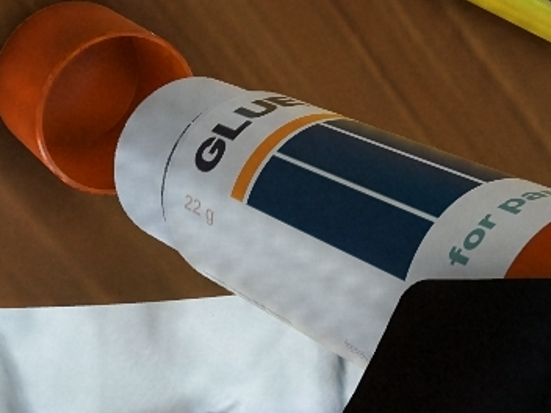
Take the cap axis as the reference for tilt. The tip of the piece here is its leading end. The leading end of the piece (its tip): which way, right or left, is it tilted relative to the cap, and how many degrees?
Left, 4.4°
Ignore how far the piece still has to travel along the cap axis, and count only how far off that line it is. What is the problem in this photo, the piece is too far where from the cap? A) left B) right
B
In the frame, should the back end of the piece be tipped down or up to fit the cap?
down
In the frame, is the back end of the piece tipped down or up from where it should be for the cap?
up
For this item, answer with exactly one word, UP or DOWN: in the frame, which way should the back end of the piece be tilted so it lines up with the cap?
DOWN
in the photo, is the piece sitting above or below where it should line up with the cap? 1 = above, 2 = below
2
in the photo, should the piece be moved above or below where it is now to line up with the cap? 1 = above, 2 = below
1
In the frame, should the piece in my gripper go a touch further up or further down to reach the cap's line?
up
